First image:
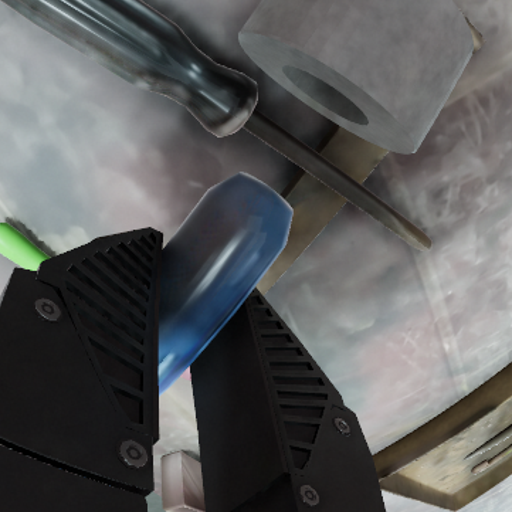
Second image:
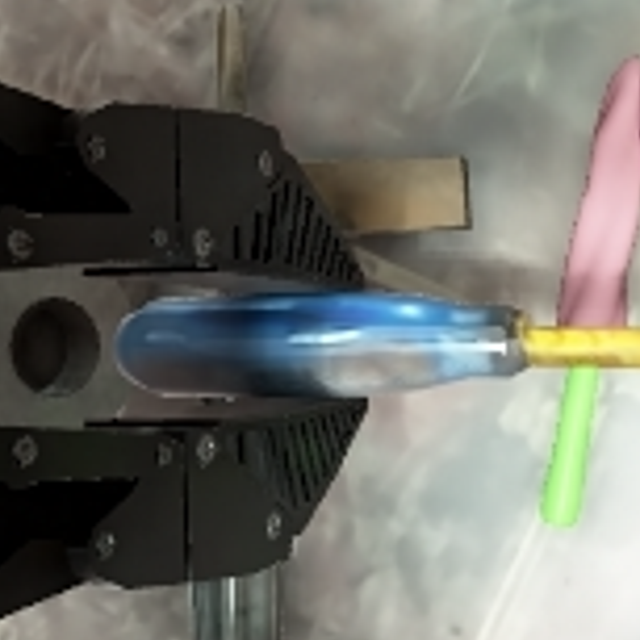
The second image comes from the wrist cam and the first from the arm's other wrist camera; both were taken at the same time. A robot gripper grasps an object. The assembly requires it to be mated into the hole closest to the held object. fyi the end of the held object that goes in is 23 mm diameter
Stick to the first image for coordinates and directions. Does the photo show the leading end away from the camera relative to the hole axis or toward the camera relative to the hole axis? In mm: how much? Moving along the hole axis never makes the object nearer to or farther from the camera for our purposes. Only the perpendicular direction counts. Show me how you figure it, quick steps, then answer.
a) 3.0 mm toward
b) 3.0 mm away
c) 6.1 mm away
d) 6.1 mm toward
The first image: leading end at [270, 187], hole at [325, 96]
The second image: leading end at [131, 347], hole at [57, 347]
Let g be the gap along the axis, d the offset away from the first image's camera, and s the offset to the right in the first image
s ≈ 1.1 mm
In the first image it looks 24.9 mm out along the axis: 0.98 g + 0.2 d = 24.9
In the second image it looks 14.8 mm out along the axis: 0.66 g + 0.69 d - 0.3 s = 14.8
Solving: g = 26.0 mm, d = -3.0 mm
Final answer: a
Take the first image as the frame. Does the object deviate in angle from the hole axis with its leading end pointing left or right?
right
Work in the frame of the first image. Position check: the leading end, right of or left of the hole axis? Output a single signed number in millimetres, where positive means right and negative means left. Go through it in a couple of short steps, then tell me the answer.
Leading end at [270, 187], hole at [325, 96]
Gap along the axis ≈ 26.0 mm
Pushed straight in, it lands at [330, 96]
Its miss has a component of 4.7 px right
Scale that way ≈ 4.12 px/mm
Offset = 4.7 / 4.12 = 1.1 mm
Final answer: 1.1
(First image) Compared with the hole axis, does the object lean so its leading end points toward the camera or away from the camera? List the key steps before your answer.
Leading end at [270, 187]
30 mm back along its center line: [199, 279]
If it were straight, that would be at [200, 288]
The difference has a component of 4.9 px away from the camera
At about 1.1 px/mm, that's 4.9 / 1.1 = 4.5 mm
Its back end leans asin(4.5 / 30) = 9° that way, so its leading end points toward the camera
Final answer: toward
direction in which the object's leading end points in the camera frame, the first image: [0.58, -0.79, -0.20]
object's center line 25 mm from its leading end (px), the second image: [228, 347]
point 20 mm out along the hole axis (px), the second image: [121, 347]
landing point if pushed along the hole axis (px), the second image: [46, 347]
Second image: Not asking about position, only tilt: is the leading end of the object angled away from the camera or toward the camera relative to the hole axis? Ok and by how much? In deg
9° toward
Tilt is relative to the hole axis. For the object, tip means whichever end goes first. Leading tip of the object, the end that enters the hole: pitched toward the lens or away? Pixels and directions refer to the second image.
Toward the lens
